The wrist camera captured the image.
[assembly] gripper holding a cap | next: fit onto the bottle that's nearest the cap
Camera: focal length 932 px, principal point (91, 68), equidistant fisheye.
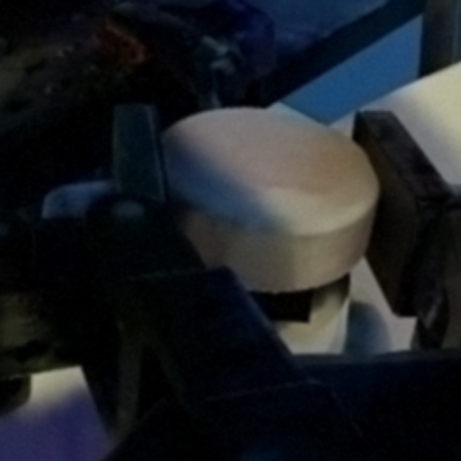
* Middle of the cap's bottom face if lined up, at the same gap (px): (258, 214)
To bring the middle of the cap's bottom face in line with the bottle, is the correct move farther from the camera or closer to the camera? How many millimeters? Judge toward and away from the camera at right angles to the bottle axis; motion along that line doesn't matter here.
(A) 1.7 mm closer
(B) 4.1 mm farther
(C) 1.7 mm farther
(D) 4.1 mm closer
C
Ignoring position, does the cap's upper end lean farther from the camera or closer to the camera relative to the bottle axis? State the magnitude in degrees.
9° farther
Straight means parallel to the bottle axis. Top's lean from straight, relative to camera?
9° away from the camera.
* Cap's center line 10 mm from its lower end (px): (265, 173)
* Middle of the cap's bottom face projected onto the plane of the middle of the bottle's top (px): (258, 283)
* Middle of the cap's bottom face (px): (257, 221)
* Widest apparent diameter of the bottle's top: 182 px
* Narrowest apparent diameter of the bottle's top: 134 px
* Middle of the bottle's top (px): (259, 276)
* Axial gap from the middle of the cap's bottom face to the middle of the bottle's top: 16.5 mm
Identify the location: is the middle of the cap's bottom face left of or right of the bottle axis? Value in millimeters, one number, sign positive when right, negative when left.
-0.1
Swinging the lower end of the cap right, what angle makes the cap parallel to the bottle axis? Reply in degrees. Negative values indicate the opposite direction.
9
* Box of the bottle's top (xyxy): [167, 213, 349, 348]
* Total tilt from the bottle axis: 13°
